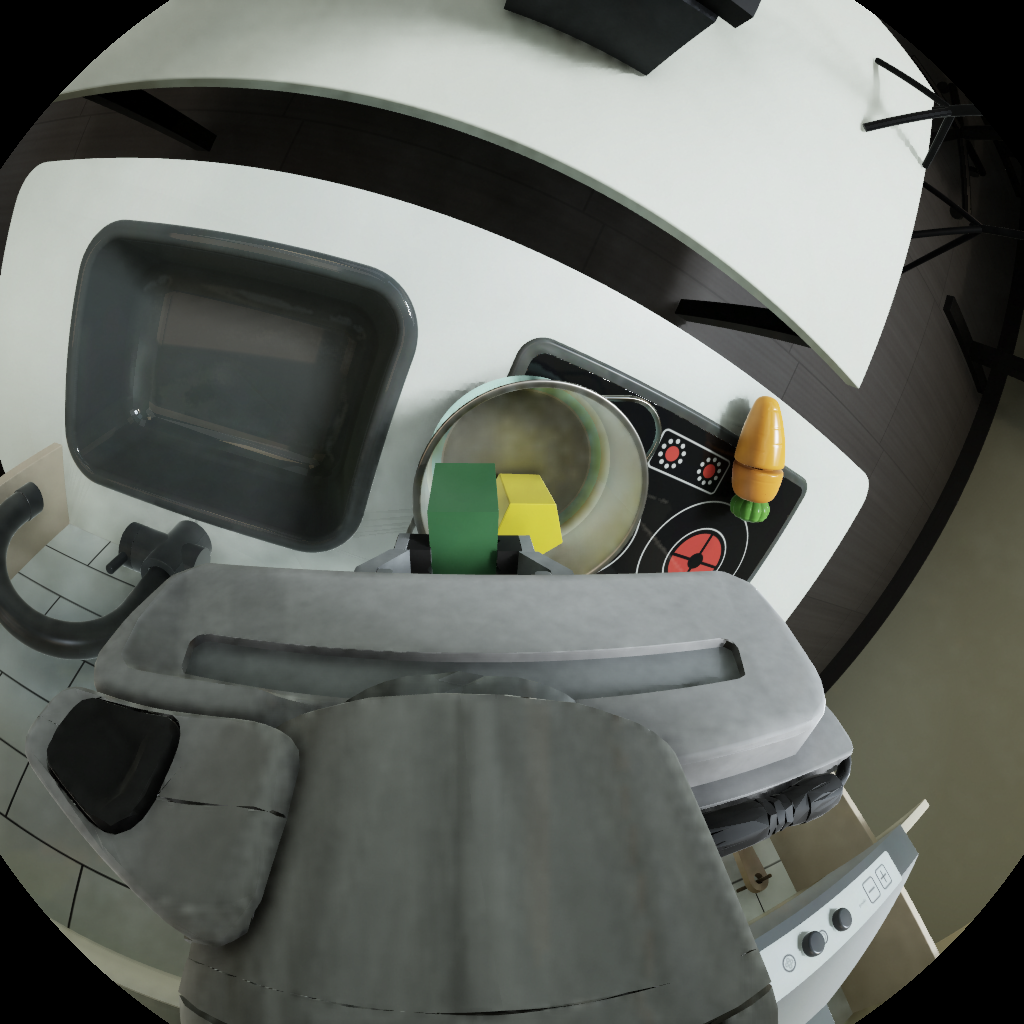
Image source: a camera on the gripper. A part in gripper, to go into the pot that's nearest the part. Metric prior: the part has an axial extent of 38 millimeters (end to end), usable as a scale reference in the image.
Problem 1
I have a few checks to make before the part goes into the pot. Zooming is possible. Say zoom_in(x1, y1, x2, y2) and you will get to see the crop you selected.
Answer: zoom_in(180, 230, 740, 790)
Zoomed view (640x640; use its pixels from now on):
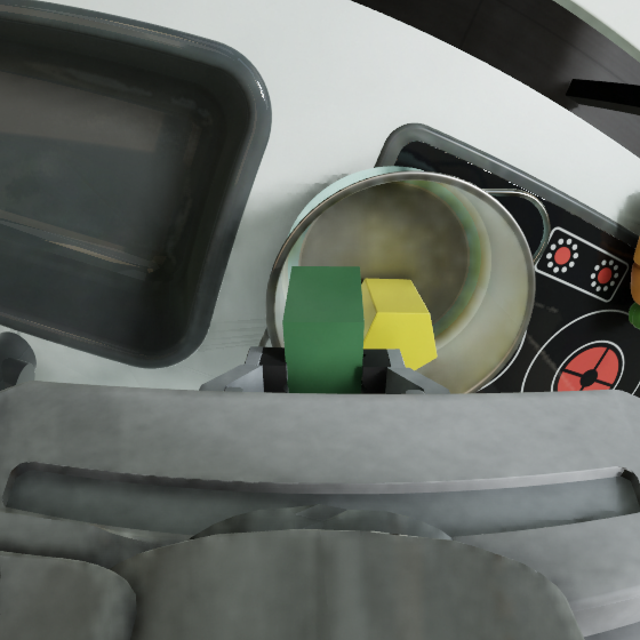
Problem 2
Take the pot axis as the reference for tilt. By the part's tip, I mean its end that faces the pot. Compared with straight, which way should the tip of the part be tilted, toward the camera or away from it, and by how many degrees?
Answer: Away from the camera, 5°
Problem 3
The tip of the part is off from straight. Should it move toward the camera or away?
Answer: away
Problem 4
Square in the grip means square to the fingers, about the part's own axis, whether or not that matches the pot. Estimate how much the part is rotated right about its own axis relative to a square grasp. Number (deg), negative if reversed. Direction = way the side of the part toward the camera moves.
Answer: -1
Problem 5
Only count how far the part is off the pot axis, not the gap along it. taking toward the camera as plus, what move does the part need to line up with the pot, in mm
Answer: -16.7 mm
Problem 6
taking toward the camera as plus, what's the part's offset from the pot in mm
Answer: +16.7 mm
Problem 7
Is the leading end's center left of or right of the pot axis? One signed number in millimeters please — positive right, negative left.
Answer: -31.7
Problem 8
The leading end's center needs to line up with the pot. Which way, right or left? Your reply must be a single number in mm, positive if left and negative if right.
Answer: -31.7
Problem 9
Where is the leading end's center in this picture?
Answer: [325, 307]
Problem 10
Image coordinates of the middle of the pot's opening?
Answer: [407, 311]
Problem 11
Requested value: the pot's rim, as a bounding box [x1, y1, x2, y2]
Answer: [272, 179, 529, 416]
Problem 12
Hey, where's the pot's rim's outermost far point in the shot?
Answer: [434, 408]
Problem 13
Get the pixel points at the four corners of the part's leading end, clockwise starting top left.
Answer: [291, 266], [359, 266], [356, 343], [295, 343]
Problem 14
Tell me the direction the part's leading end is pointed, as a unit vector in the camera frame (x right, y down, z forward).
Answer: [-0.07, -0.57, 0.82]
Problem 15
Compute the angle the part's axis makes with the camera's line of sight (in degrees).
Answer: 33°
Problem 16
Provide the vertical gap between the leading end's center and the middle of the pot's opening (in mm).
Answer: 4.9 mm
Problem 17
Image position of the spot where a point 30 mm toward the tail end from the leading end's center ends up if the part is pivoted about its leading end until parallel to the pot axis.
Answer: [332, 345]
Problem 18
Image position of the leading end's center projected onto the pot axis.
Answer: [410, 316]
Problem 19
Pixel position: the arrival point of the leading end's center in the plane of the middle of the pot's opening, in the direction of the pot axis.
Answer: [325, 301]
